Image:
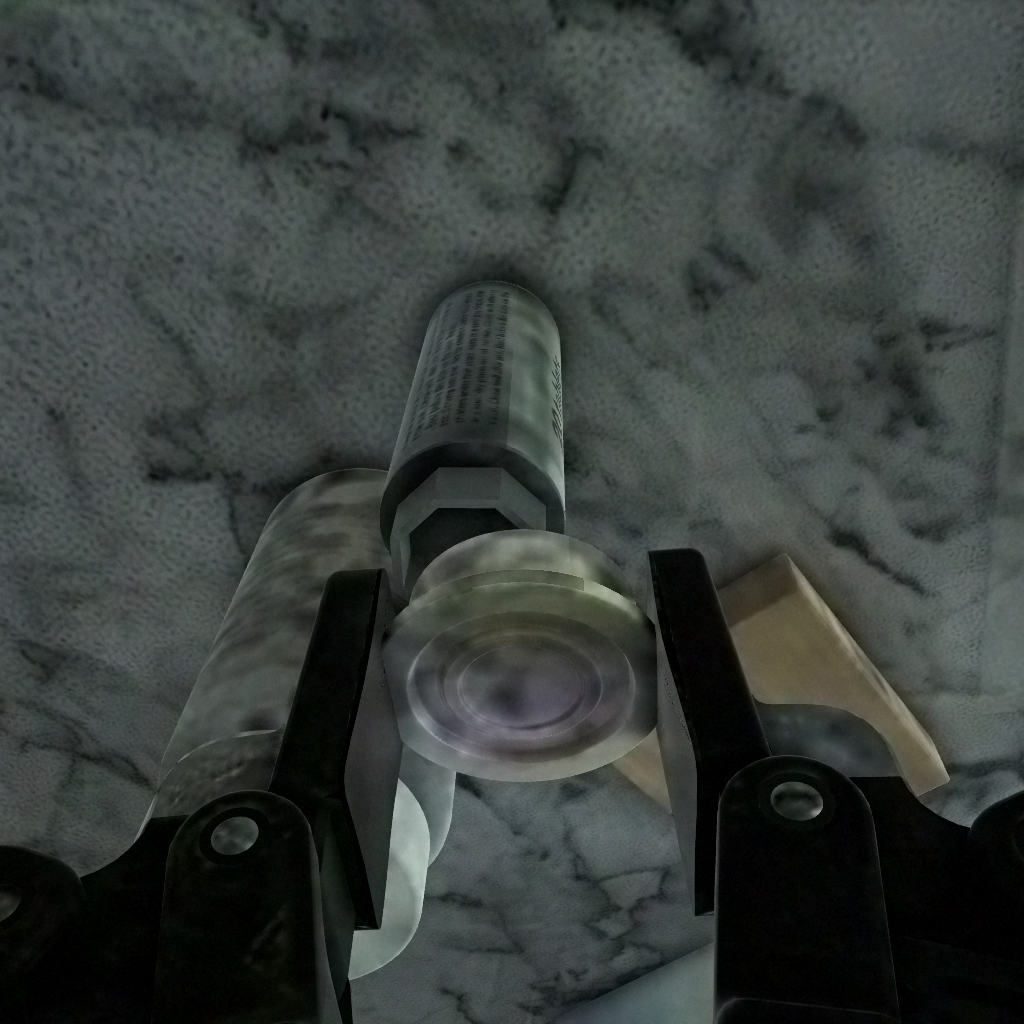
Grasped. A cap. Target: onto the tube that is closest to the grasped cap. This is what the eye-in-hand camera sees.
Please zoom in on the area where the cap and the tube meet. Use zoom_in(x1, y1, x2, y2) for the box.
zoom_in(250, 350, 700, 800)
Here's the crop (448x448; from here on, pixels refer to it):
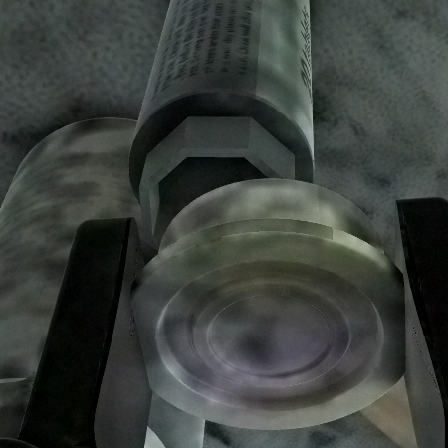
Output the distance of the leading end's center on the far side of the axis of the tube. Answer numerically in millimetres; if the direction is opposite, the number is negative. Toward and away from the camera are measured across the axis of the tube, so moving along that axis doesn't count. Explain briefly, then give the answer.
Leading end at [271, 262], tube at [217, 214]
Gap along the axis ≈ 17.6 mm
Pushed straight on, it lands at [273, 187]
Its miss has a component of 31.1 px closer to the camera
Scale that way ≈ 5.86 px/mm
Offset = 31.1 / 5.86 = 5.3 mm
So: -5.3
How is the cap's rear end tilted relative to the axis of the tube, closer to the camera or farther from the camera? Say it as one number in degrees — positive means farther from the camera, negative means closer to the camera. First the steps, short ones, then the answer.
If it were straight, the cap would be seen about 37° from end-on
It's seen about 45° from end-on
Its rear end leans 45 - 37 = 8° farther from the camera, so its leading end points closer to the camera
So: 8
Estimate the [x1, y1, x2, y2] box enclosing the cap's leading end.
[159, 176, 384, 336]
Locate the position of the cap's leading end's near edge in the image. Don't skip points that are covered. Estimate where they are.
[280, 176]
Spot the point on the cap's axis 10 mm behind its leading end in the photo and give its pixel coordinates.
[270, 322]
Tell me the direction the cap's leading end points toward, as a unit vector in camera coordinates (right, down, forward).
[0.01, -0.64, 0.77]
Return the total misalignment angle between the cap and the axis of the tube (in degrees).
9
